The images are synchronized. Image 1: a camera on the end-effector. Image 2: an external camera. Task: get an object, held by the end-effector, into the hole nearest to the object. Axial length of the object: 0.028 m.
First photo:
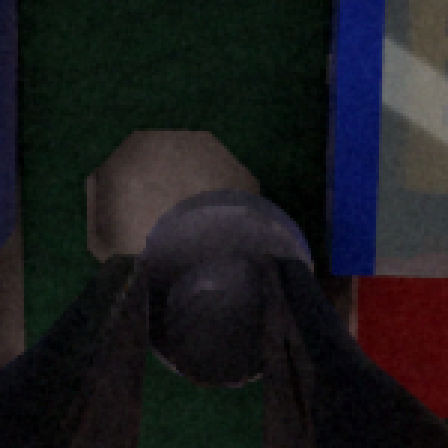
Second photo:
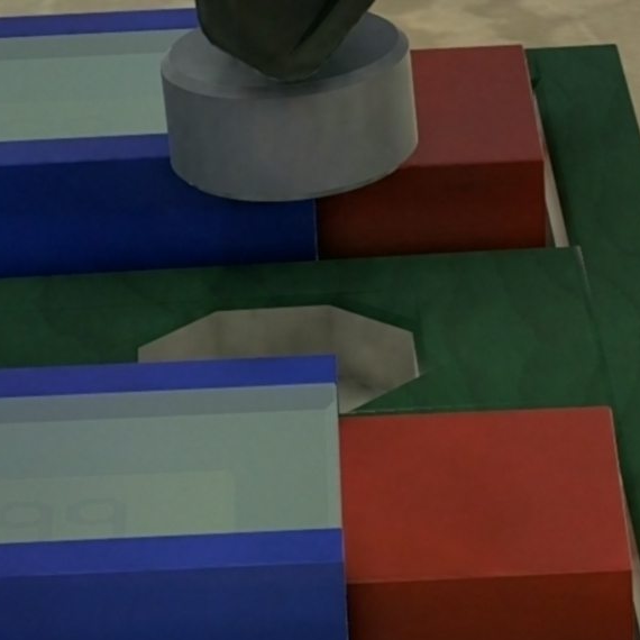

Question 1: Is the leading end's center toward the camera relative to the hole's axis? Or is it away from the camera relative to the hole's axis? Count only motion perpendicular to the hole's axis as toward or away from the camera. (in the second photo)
away
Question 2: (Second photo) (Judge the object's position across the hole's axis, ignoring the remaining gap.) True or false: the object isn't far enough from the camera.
False
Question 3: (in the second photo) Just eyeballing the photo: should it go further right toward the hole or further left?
It should go further left.
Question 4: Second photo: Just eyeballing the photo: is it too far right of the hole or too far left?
It's too far right.
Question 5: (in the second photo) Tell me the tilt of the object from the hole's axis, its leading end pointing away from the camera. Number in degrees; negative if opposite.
-1
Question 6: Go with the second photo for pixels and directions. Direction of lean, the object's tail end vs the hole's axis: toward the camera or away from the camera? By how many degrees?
away, 1°
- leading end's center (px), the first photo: (226, 272)
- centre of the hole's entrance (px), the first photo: (171, 217)
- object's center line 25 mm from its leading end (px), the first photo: (220, 328)
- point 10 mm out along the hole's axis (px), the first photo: (165, 235)
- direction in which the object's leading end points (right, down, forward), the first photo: [0.01, -0.10, 0.99]
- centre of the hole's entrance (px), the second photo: (277, 355)
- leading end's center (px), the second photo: (295, 157)
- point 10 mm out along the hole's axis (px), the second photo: (272, 267)
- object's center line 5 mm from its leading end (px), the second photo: (290, 113)
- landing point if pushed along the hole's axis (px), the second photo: (303, 315)
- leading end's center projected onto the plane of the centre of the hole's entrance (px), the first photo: (230, 236)
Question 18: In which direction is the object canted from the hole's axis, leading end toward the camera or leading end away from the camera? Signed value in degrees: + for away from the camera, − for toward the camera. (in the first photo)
3
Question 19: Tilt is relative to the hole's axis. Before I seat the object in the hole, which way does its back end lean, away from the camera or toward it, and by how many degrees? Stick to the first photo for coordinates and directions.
Toward the camera, by 3 degrees.
